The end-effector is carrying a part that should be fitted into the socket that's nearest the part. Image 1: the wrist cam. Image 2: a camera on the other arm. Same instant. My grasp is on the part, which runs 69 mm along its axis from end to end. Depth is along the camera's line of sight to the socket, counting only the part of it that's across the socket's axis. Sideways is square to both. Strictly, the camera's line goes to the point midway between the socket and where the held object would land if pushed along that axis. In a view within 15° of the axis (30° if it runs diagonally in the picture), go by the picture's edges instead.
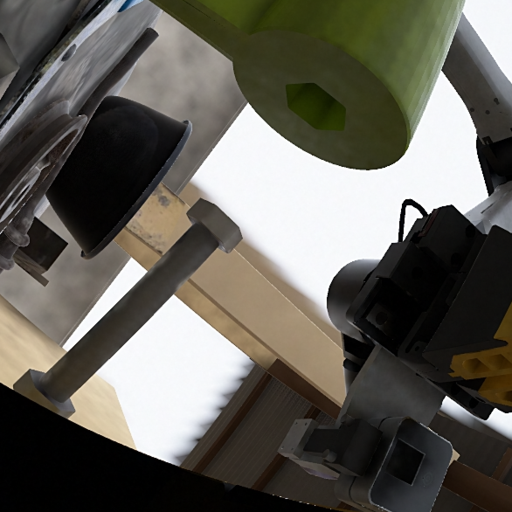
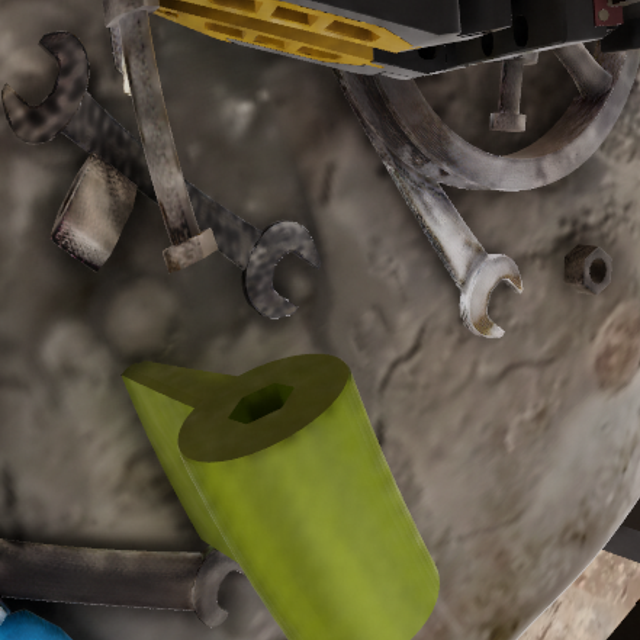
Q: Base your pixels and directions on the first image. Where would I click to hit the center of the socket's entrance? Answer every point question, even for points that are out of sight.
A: [315, 107]
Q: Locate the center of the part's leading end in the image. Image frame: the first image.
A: [221, 218]
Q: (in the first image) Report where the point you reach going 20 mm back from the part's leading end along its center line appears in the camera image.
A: [145, 298]
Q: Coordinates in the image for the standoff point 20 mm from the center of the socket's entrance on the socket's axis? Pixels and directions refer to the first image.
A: [264, 186]
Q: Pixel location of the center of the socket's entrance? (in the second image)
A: [261, 402]
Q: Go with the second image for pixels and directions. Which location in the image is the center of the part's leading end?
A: [193, 260]
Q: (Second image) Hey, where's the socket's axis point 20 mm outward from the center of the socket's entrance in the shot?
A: [224, 304]
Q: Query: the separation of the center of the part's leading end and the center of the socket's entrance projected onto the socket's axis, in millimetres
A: 29.1
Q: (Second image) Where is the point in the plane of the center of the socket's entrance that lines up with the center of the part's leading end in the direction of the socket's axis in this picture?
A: [245, 407]
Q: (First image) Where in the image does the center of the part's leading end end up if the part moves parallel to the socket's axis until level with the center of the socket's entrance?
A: [299, 103]
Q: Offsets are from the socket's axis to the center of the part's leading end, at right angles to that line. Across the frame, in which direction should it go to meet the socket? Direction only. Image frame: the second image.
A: right
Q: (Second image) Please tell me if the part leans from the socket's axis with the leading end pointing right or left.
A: right
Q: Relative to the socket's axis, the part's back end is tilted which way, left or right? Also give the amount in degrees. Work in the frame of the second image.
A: 4 degrees left
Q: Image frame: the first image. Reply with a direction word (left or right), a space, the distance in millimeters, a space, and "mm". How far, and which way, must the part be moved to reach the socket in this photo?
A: right 3.1 mm
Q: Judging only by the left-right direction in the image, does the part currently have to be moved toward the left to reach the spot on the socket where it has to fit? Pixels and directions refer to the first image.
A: No
